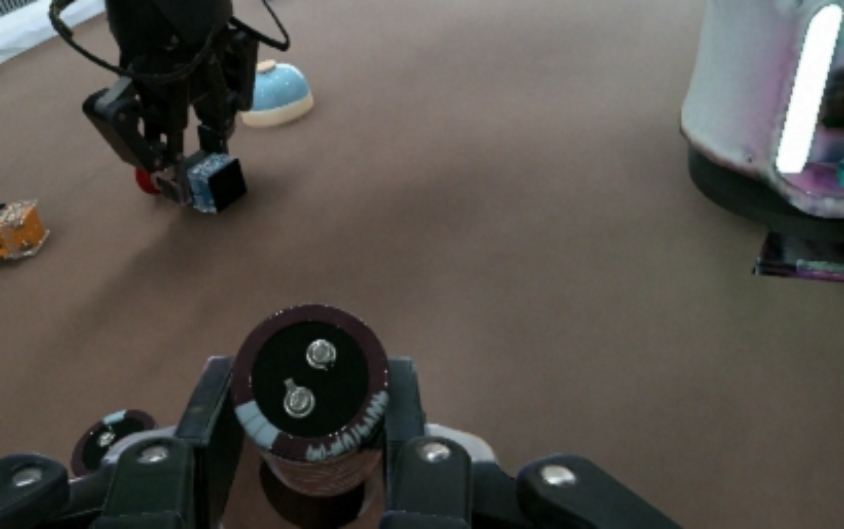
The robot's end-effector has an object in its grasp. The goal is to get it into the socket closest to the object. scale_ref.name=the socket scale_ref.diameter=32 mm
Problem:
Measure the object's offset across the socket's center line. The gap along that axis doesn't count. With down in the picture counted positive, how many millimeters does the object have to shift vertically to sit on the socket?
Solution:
4 mm
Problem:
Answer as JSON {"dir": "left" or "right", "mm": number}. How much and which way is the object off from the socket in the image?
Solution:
{"dir": "left", "mm": 1}
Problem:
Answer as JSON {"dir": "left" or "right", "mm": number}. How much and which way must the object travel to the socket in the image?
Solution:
{"dir": "right", "mm": 1}
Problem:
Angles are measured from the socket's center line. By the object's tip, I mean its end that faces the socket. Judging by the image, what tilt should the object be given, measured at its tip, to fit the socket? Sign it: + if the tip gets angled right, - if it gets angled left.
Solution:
-8°
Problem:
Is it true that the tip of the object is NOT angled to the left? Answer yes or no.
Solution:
yes
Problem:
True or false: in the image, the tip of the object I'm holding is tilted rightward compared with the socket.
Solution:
True
